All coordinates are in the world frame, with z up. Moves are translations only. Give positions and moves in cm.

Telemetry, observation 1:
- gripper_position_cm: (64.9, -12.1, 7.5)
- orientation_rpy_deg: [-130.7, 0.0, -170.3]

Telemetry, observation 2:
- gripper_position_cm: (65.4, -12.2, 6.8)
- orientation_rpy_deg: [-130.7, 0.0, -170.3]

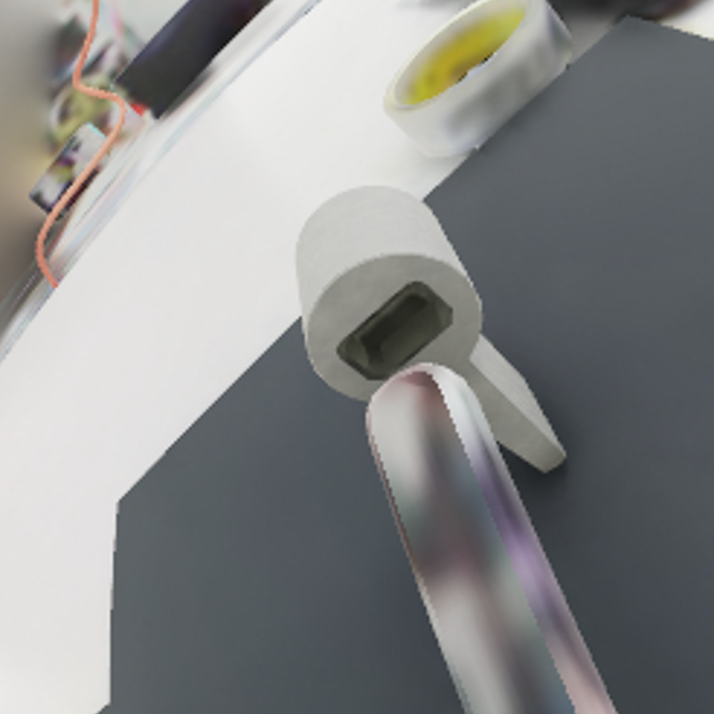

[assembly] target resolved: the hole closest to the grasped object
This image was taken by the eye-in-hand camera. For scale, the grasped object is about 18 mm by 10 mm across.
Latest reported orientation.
[-130.7, 0.0, -170.3]

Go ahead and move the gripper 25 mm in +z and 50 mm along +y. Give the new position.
(65.4, -7.2, 9.3)

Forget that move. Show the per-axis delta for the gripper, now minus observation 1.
(0.5, -0.1, -0.7)
